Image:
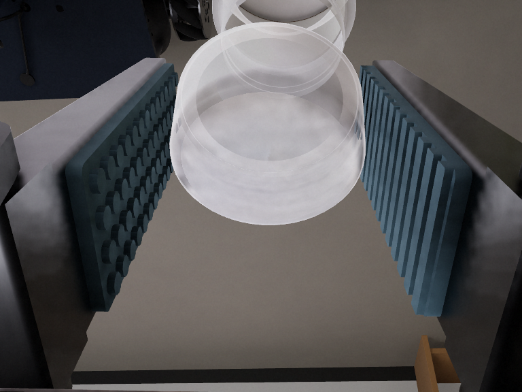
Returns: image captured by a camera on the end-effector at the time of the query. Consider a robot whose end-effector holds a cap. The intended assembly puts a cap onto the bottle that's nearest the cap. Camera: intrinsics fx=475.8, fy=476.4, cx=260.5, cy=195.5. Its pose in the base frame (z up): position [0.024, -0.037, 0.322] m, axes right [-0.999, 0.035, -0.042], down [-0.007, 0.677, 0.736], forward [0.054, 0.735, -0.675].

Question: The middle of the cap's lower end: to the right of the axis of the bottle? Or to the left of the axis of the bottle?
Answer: Left
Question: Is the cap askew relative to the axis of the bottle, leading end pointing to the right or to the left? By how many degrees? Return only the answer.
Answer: 0°
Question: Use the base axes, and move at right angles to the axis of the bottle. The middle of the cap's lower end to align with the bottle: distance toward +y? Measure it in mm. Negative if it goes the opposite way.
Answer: -0.5
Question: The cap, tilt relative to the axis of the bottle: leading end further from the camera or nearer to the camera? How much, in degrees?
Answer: Further, 1°
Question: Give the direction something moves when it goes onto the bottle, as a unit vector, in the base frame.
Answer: [0.00, 0.00, -1.00]
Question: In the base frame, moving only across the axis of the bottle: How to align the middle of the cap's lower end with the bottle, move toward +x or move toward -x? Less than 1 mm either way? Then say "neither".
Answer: -x
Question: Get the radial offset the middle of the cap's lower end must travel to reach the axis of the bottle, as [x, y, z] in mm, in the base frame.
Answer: [-2.8, -0.5, 0.0]
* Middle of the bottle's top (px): [282, 43]
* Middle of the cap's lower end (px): [269, 106]
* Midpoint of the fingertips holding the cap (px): [268, 111]
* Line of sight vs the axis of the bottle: 30°
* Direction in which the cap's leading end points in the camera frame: [0.04, -0.72, 0.69]
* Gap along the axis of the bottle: 27.4 mm
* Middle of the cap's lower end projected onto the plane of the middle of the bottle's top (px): [272, 44]
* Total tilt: 1°
